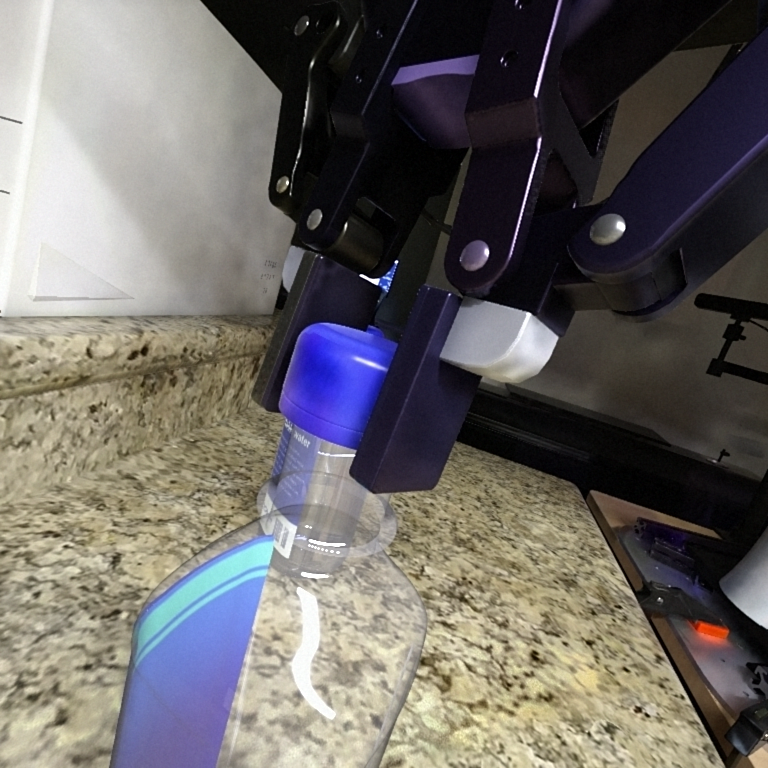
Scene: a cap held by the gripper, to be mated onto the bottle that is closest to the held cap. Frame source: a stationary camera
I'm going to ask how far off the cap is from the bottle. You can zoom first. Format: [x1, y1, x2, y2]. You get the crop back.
[140, 290, 470, 620]
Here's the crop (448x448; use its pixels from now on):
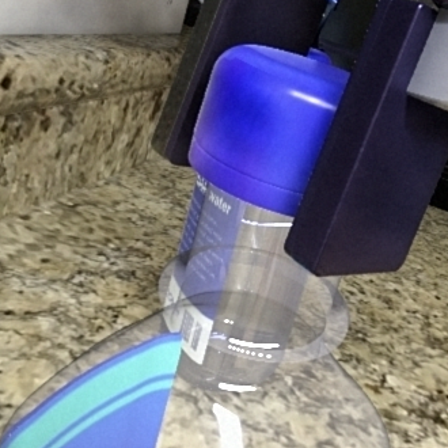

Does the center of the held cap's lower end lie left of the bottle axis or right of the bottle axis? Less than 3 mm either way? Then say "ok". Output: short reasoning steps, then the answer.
Lower end at (280, 180), bottle at (260, 283)
Gap along the axis ≈ 18.3 mm
Pushed straight on, it lands at (252, 278)
Its miss has a component of 9.0 px left
Scale that way ≈ 5.88 px/mm
Offset = 9.0 / 5.88 = 1.5 mm
So: ok

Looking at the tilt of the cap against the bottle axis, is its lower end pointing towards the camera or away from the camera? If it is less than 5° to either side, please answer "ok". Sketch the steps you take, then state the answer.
Lower end at (280, 180)
10 mm back along its center line: (298, 123)
If it were straight, that would be at (296, 123)
The difference has a component of 0.3 px away from the camera
At about 1.41 px/mm, that's 0.3 / 1.41 = 0.2 mm
Its back end leans asin(0.2 / 10) = 1° that way, so its lower end points towards the camera
So: ok

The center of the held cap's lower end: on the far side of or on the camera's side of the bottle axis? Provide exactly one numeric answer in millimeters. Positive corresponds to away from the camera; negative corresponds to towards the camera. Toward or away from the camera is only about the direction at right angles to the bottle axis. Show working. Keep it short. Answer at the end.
Lower end at (280, 180), bottle at (260, 283)
Gap along the axis ≈ 18.3 mm
Pushed straight on, it lands at (252, 278)
Its miss has a component of 3.2 px away from the camera
Scale that way ≈ 2.93 px/mm
Offset = 3.2 / 2.93 = 1.1 mm
So: 1.1

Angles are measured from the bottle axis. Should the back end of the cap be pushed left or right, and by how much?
Left, 2°

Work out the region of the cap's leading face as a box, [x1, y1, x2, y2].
[187, 144, 368, 224]

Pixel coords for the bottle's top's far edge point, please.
(270, 246)

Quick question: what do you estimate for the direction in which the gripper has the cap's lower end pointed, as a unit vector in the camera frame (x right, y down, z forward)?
[-0.31, 0.93, 0.20]

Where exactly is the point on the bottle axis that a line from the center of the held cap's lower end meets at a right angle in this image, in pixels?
(288, 185)
